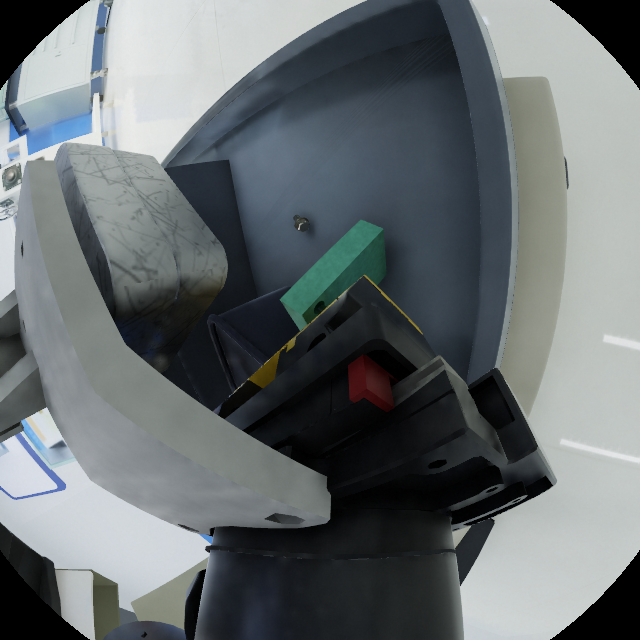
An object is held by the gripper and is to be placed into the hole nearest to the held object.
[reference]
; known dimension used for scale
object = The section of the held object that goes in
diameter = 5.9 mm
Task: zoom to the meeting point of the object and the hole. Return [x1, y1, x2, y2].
[270, 250, 370, 350]
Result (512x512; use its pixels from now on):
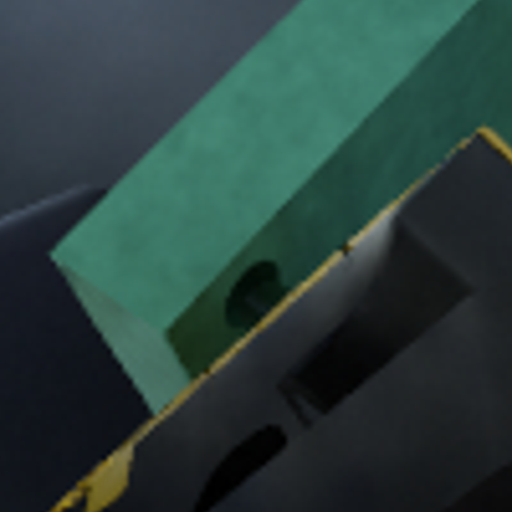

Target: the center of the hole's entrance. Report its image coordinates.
(252, 294)

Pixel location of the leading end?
(263, 306)

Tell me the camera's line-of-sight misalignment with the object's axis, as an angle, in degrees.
50

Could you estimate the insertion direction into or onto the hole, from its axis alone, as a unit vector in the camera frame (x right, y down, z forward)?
[-0.72, -0.50, 0.48]

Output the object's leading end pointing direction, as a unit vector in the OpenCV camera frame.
[-0.63, -0.46, 0.63]

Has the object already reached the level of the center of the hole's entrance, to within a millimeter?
yes

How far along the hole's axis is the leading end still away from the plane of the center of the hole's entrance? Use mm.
0.7 mm

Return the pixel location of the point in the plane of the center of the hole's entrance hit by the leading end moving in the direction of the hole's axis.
(257, 302)

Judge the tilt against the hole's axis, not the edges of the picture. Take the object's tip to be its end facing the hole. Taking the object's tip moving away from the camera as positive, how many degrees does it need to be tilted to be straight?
-10°

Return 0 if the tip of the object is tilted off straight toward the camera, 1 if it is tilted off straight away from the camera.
1

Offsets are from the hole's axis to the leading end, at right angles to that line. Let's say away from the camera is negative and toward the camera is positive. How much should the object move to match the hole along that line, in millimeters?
+1.8 mm

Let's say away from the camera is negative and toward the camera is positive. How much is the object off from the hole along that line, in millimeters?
-1.8 mm
